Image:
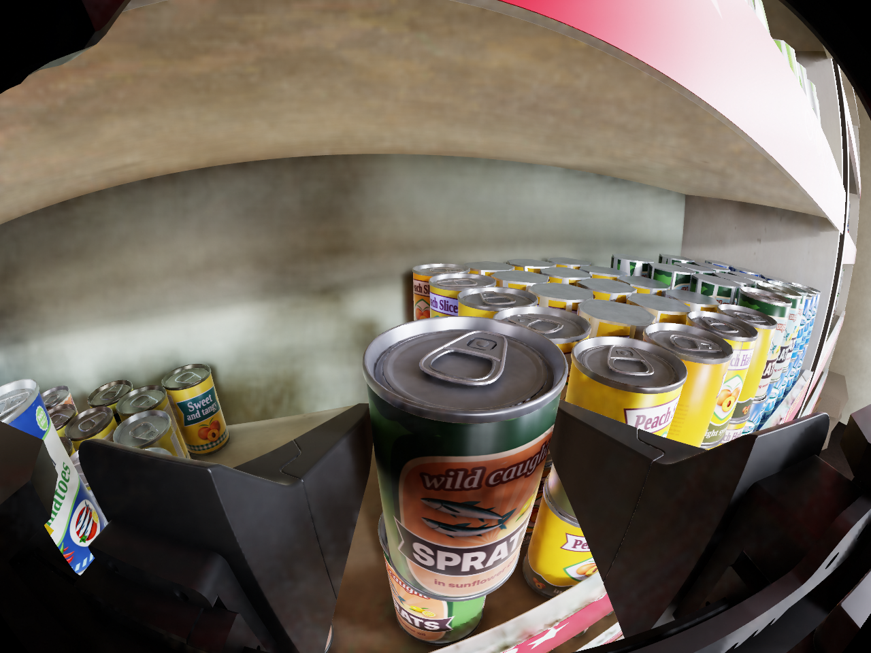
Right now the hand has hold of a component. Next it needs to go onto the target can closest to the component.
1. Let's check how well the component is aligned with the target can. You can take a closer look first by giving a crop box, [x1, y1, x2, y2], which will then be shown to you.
[290, 223, 720, 653]
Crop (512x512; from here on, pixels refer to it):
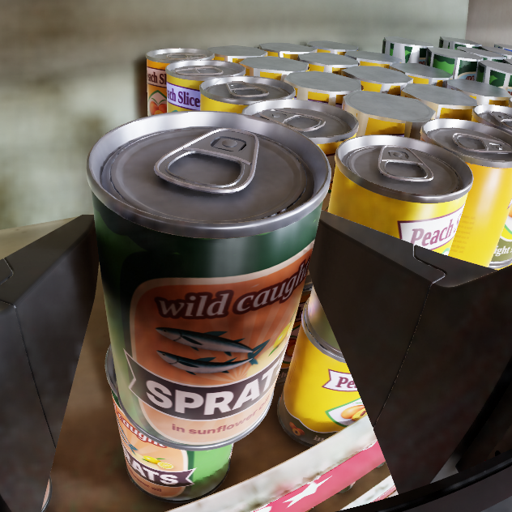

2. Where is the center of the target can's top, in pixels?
[177, 358]

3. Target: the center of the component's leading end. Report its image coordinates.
[195, 383]

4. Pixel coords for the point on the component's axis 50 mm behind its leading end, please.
[202, 283]

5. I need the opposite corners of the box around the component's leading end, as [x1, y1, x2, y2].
[116, 327, 272, 451]

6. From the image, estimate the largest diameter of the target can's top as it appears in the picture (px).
145 px

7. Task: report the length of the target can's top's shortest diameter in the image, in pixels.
108 px

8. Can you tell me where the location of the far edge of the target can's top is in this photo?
[179, 309]

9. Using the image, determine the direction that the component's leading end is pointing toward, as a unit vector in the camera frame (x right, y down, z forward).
[0.00, 0.92, 0.38]

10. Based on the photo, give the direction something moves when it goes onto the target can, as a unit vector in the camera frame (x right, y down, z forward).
[0.01, 0.94, 0.34]

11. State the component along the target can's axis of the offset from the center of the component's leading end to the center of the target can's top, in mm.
1.8 mm

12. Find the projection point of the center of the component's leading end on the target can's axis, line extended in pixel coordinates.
[177, 355]

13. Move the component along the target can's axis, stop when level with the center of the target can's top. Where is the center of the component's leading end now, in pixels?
[195, 386]

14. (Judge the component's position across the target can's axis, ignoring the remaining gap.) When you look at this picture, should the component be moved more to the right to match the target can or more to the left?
left

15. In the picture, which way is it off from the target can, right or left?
right

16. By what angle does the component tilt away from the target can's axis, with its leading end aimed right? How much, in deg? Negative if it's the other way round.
-0.7

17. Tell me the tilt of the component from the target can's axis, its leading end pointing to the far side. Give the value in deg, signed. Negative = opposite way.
2.9

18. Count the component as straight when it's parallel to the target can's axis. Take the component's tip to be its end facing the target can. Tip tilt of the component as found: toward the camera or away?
As found, the tip is tilted 2.9° away from the camera.

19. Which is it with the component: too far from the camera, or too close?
Too close to the camera, 13.1 mm.

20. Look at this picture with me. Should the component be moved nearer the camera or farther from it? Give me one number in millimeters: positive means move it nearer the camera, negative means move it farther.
-13.1 mm

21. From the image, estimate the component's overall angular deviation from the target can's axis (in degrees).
3.0°
